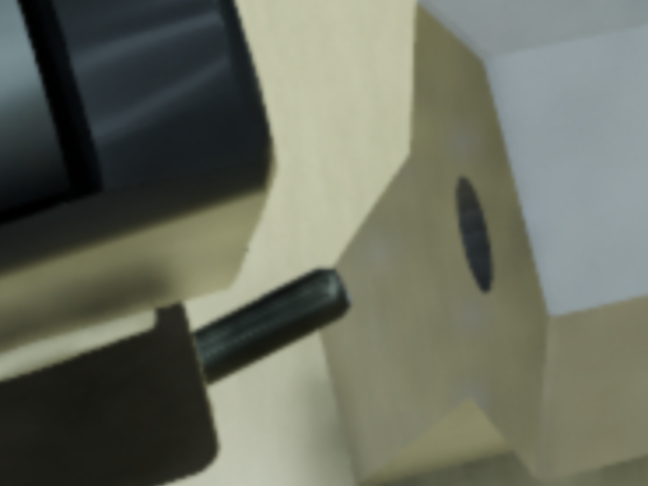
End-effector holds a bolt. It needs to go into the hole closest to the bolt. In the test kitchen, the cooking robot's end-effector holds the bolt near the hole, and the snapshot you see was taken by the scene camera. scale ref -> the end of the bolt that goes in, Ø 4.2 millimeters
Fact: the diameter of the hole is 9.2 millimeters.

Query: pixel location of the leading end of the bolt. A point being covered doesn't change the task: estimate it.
(342, 286)

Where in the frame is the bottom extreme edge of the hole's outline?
(486, 293)

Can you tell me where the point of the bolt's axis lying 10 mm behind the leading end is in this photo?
(222, 347)

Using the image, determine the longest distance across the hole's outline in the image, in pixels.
118

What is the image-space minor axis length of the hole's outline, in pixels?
27

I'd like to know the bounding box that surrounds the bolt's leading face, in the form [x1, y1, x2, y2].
[329, 261, 355, 311]

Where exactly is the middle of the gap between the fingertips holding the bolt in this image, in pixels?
(60, 443)

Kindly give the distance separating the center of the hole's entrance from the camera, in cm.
25.3 cm

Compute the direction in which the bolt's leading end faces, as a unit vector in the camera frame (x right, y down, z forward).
[0.89, -0.45, 0.08]

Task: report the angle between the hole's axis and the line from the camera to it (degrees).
77.1

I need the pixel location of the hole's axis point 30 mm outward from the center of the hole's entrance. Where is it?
(87, 320)

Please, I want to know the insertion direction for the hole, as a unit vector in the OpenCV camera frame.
[0.93, -0.18, 0.33]

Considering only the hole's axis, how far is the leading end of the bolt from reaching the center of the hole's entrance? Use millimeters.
11.4 mm

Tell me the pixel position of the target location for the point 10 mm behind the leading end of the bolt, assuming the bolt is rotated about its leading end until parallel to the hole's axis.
(211, 316)

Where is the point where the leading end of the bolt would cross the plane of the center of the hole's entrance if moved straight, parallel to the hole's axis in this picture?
(488, 253)

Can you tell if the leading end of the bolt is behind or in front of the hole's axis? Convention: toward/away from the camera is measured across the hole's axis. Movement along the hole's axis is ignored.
In front

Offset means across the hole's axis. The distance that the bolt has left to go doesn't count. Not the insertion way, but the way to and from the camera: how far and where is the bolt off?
3.2 mm too close to the camera

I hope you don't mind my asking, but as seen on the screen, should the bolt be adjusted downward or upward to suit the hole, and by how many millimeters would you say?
Upward, 1.7 mm

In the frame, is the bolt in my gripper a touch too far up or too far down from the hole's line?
down

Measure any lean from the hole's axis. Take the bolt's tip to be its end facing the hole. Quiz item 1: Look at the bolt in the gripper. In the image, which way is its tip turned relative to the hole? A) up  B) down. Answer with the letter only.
A

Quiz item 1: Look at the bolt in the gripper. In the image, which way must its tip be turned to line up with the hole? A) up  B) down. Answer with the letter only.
B

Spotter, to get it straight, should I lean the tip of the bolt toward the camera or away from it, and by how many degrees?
Away from the camera, 16.2°
